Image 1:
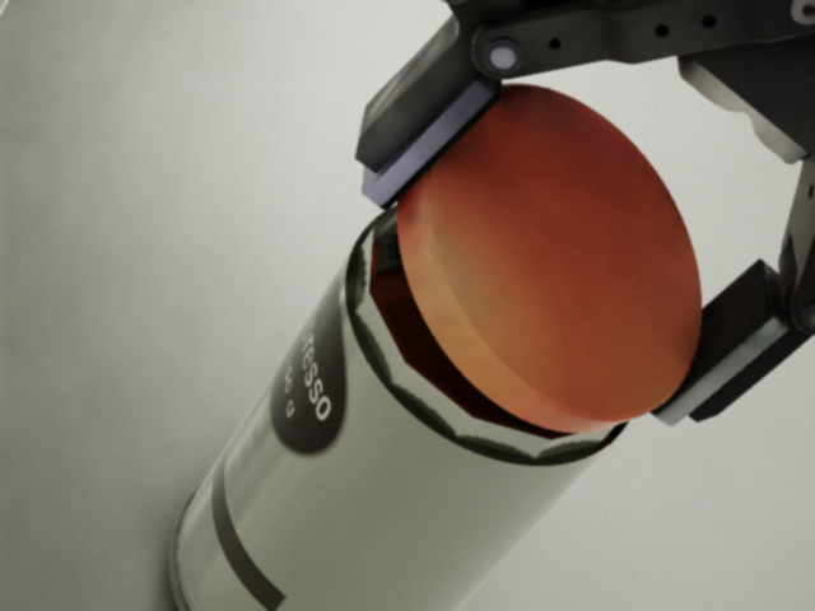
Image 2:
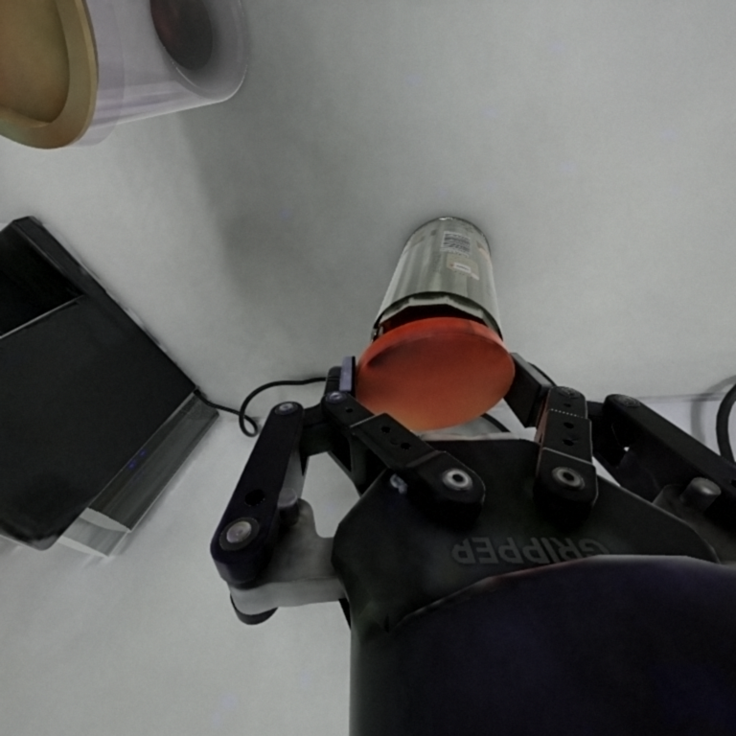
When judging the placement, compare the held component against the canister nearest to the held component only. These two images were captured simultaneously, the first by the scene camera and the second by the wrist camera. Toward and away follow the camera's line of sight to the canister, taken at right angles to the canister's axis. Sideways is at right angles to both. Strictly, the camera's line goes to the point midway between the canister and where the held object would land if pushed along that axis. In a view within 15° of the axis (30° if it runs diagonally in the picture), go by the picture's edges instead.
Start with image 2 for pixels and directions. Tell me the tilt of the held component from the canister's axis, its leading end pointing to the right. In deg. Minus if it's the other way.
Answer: -15.0
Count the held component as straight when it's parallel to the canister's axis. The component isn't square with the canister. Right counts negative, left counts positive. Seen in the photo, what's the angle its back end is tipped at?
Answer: -15.0°
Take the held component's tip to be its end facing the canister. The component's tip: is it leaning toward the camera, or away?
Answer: toward
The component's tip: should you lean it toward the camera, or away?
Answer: away
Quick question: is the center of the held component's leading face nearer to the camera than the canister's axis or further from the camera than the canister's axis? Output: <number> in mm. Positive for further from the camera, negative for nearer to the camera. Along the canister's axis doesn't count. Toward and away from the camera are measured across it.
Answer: -0.5
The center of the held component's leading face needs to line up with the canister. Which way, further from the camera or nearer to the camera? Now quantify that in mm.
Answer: 0.5 mm further
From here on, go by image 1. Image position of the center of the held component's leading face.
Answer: (540, 264)
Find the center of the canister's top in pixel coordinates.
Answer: (513, 302)
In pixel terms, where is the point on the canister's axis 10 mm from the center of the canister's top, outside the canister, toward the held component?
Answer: (533, 276)
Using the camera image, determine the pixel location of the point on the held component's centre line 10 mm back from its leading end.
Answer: (570, 247)
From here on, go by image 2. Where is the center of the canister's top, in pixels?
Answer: (431, 359)
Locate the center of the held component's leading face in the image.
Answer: (429, 375)
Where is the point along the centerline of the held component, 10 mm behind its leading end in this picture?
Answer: (432, 391)
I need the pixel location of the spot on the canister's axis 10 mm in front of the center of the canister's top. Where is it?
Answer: (430, 371)
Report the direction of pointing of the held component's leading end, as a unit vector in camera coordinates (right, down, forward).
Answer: [-0.03, -0.75, 0.66]
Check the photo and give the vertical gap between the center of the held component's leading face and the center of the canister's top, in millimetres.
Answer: 13.6
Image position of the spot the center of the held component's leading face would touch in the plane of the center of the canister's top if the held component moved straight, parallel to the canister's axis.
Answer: (431, 358)
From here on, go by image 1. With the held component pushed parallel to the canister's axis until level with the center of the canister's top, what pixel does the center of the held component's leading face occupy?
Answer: (512, 300)
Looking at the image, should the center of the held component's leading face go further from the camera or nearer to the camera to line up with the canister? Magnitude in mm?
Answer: 0.4 mm nearer
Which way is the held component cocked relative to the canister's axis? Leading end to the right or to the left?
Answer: left
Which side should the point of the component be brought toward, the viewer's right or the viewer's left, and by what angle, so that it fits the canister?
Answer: The viewer's right, 16.5°
